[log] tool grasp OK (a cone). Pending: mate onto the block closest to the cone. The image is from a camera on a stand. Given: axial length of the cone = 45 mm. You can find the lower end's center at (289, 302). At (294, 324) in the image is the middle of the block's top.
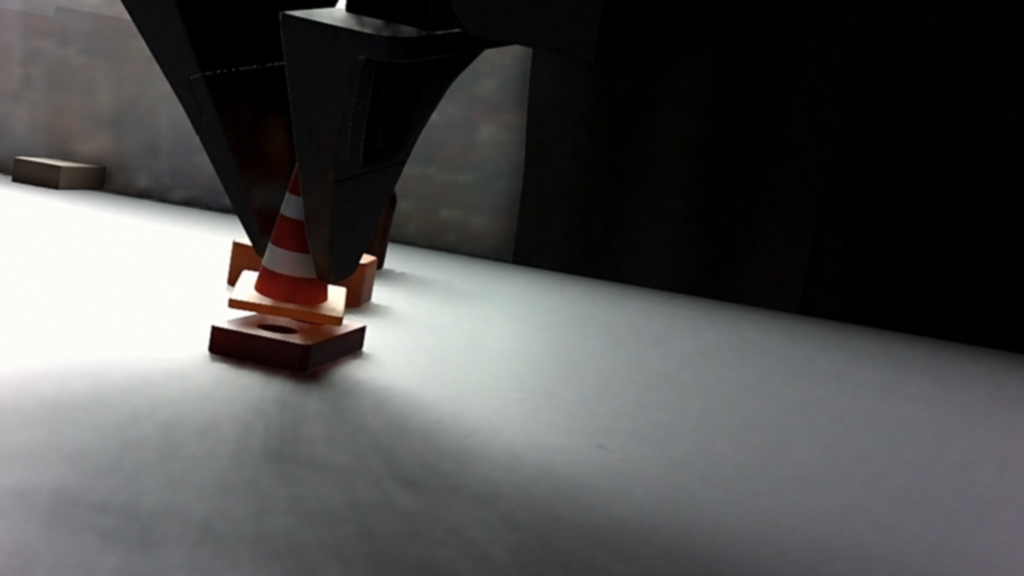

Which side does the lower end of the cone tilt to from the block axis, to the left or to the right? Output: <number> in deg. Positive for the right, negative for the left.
-1
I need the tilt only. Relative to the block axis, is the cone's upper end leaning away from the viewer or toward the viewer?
Toward
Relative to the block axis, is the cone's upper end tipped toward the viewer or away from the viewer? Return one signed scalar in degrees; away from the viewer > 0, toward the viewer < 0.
-8
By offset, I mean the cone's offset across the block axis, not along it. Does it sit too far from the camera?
Yes.
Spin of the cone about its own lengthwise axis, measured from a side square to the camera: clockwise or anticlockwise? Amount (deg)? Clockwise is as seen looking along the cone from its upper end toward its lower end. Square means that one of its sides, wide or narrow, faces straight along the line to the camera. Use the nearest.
Clockwise, 2 degrees
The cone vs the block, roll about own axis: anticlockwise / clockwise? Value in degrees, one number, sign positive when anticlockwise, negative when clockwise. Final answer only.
19
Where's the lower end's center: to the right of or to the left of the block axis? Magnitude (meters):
Left, 0.0020 m
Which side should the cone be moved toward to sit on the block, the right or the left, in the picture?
right
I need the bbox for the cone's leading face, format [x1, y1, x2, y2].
[226, 278, 345, 327]
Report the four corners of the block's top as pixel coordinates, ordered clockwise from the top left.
(207, 324), (281, 306), (368, 324), (309, 345)
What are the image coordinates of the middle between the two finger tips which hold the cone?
(300, 267)
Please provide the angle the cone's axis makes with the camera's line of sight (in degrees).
73 degrees
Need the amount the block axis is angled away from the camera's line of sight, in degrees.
80 degrees
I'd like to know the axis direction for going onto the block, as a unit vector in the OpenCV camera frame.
[-0.17, 0.98, 0.11]
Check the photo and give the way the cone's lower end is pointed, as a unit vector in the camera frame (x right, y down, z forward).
[-0.21, 0.95, 0.24]
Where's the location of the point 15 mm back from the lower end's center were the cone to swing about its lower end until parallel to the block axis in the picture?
(298, 245)
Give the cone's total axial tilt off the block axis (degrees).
8 degrees
